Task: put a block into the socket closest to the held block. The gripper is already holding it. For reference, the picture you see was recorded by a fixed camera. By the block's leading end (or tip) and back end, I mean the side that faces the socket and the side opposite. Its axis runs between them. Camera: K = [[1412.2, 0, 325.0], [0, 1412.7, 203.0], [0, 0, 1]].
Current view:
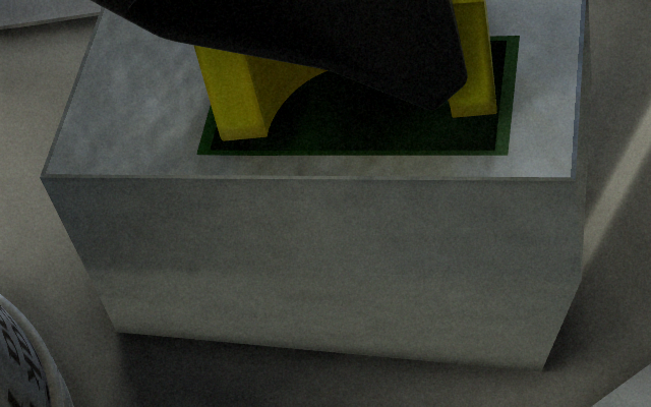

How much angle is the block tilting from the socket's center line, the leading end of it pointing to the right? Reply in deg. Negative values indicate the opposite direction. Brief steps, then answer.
Leading end at (357, 80)
10 mm back along its center line: (351, 48)
If it were straight, that would be at (350, 49)
The difference has a component of 0.9 px to the right
At about 4.49 px/mm, that's 0.9 / 4.49 = 0.2 mm
Its back end leans asin(0.2 / 10) = 1° that way, so its leading end points to the left
Answer: -1

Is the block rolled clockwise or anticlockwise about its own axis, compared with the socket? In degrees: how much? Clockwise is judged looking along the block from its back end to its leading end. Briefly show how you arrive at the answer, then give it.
Across its leading end, its midline runs from (226, 94) to (492, 66)
Matched to the socket, that would run from (228, 80) to (492, 80)
So it's rolled about 9° anticlockwise
Answer: 9 degrees anticlockwise

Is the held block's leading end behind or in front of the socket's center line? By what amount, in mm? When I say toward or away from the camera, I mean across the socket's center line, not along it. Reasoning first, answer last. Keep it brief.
Leading end at (357, 80), socket at (359, 94)
Gap along the axis ≈ 2.6 mm
Pushed straight in, it lands at (359, 88)
Its miss has a component of 6.2 px away from the viewer
Scale that way ≈ 3.09 px/mm
Offset = 6.2 / 3.09 = 2.0 mm
Answer: 2.0 mm behind

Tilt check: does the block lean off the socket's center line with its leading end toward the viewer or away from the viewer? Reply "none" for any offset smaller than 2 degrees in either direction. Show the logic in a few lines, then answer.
If it were straight, the block would be seen about 45° from end-on
It's seen about 46° from end-on
Its back end leans 46 - 45 = 1° away from the viewer, so its leading end points toward the viewer
Answer: none

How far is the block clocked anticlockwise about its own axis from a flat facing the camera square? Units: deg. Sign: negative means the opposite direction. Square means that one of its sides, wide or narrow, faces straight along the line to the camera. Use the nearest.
-7
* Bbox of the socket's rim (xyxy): [209, 40, 506, 150]
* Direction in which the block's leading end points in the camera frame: [0.16, 0.65, 0.74]
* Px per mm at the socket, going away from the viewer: 3.1
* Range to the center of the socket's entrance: 32.4 cm
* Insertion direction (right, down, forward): [0.17, 0.63, 0.76]
